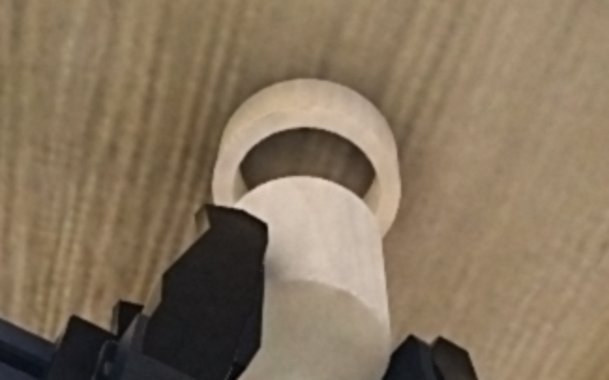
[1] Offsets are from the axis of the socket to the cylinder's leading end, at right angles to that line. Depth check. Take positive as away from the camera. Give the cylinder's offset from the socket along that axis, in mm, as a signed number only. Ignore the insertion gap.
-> -9.2
